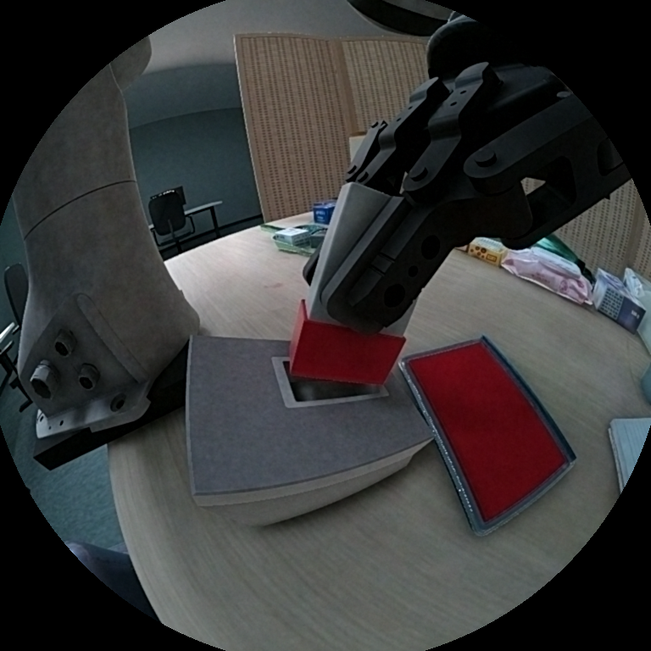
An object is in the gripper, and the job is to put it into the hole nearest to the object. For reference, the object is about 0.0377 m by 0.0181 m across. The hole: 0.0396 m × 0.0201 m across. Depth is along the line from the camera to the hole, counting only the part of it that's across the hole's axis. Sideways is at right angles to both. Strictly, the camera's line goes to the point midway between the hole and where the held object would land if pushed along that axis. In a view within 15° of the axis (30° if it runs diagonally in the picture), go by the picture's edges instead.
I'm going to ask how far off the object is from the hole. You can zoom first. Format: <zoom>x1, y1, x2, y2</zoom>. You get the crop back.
<zoom>240, 250, 440, 450</zoom>
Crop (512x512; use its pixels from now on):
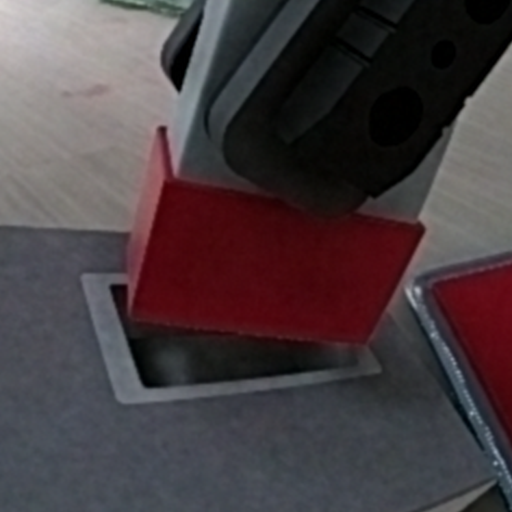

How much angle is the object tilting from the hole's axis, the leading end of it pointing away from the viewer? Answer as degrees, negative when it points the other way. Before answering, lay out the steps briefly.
Leading end at [246, 297]
10 mm back along its center line: [266, 245]
If it were straight, that would be at [271, 251]
The difference has a component of 2.6 px away from the viewer
At about 3.71 px/mm, that's 2.6 / 3.71 = 0.7 mm
Its tail end leans asin(0.7 / 10) = 4° that way, so its leading end points toward the viewer
So: -4

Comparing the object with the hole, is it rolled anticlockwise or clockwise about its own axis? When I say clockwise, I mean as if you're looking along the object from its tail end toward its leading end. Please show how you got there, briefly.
Across its leading end, its midline runs from [127, 280] to [351, 310]
Matched to the hole, that would run from [132, 302] to [338, 291]
So it's rolled about 16° clockwise
So: clockwise

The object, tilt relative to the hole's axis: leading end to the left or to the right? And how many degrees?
7° right

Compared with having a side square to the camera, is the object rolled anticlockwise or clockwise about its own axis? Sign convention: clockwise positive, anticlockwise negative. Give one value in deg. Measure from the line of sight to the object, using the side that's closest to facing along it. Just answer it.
-23

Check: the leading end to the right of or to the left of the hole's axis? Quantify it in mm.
1.6 mm left

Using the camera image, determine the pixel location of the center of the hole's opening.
[240, 328]

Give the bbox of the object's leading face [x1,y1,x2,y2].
[126, 247, 368, 346]

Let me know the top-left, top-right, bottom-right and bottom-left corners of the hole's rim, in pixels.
[107, 283], [309, 282], [361, 365], [142, 389]

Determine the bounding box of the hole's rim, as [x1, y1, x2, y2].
[107, 282, 361, 389]

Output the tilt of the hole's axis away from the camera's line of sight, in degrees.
49

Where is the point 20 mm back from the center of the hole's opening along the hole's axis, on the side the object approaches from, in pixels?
[293, 235]

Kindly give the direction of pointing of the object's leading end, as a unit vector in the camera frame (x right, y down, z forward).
[-0.27, 0.86, 0.43]

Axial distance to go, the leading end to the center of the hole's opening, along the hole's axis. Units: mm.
5.1 mm

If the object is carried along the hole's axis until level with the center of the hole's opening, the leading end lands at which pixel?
[234, 319]

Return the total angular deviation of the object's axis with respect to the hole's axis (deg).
8
